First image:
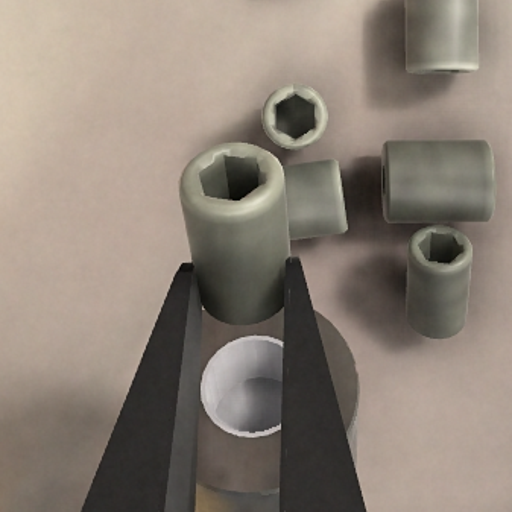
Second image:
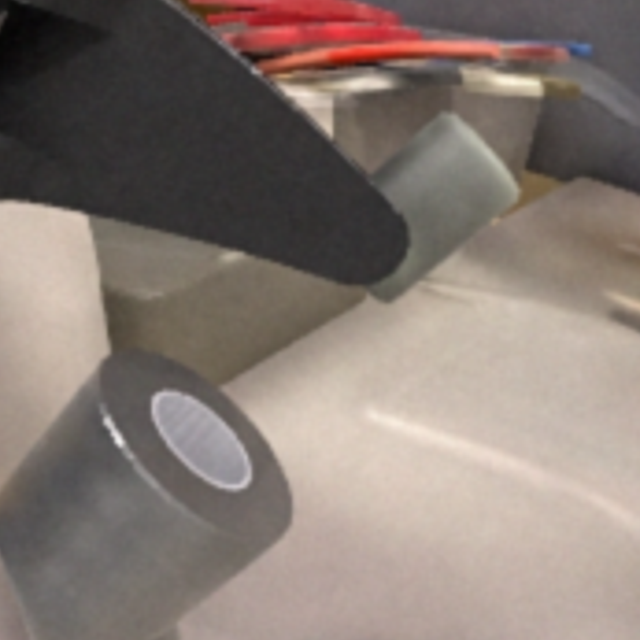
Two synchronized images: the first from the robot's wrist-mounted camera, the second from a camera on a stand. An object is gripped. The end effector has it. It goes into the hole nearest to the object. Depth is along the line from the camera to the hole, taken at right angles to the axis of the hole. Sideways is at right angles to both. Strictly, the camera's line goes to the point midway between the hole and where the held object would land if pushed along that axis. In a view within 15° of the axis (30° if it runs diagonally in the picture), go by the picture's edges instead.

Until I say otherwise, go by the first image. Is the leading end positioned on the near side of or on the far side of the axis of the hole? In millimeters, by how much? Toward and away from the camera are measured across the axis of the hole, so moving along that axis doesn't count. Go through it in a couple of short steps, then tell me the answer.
The first image: leading end at (246, 289), hole at (254, 383)
The second image: leading end at (350, 266), hole at (202, 438)
Let g be the gap along the axis, d the offset away from the first image's camera, and s the offset to the right in the first image
s ≈ 0.5 mm
In the first image it looks 9.2 mm out along the axis: 0.46 g + 0.89 d = 9.2
In the second image it looks 21.0 mm out along the axis: 0.9 g + 0.25 d - 0.36 s = 21.0
Solving: g = 24.1 mm, d = -2.1 mm
=> Near side, 2.1 mm
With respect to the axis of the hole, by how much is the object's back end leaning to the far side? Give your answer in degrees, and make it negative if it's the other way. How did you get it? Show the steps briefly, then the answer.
Leading end at (246, 289)
10 mm back along its center line: (237, 223)
If it were straight, that would be at (238, 230)
The difference has a component of 7.7 px to the far side
At about 8.35 px/mm, that's 7.7 / 8.35 = 0.9 mm
Its back end leans asin(0.9 / 10) = 5° that way, so its leading end points to the near side
=> 5
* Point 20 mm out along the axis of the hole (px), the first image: (242, 294)
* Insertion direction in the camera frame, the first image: [0.02, 0.74, 0.67]
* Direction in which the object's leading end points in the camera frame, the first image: [0.04, 0.80, 0.60]
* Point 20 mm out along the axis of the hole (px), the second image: (334, 307)
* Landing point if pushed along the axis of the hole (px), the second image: (186, 432)
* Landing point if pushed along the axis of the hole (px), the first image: (260, 400)
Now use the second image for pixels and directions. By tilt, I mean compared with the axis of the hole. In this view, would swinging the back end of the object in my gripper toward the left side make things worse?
No
